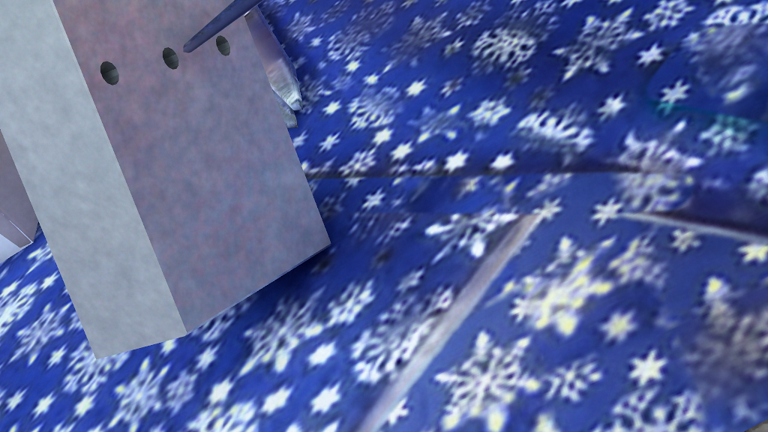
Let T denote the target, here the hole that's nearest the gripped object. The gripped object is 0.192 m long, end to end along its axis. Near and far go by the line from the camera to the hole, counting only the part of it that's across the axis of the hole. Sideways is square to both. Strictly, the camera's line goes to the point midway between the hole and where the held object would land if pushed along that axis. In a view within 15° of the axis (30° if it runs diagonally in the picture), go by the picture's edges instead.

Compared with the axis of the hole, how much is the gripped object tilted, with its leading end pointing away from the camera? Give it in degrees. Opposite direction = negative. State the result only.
-20
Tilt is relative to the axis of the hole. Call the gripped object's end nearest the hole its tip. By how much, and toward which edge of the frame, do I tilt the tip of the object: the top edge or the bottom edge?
14° toward the top edge
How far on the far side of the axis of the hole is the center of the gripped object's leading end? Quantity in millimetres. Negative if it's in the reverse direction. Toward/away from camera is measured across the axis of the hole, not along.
0
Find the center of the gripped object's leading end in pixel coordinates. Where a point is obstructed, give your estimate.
(183, 51)
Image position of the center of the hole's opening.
(170, 58)
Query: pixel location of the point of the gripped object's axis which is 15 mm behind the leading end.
(234, 10)
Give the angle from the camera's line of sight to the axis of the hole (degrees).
53°
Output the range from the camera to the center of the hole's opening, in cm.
25.0 cm
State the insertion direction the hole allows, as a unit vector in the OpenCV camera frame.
[-0.83, 0.25, 0.49]
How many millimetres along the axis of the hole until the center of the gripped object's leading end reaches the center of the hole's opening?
4 mm
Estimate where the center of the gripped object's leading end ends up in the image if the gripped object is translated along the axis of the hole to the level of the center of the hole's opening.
(170, 57)
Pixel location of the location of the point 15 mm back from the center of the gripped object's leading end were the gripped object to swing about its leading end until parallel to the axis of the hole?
(235, 29)
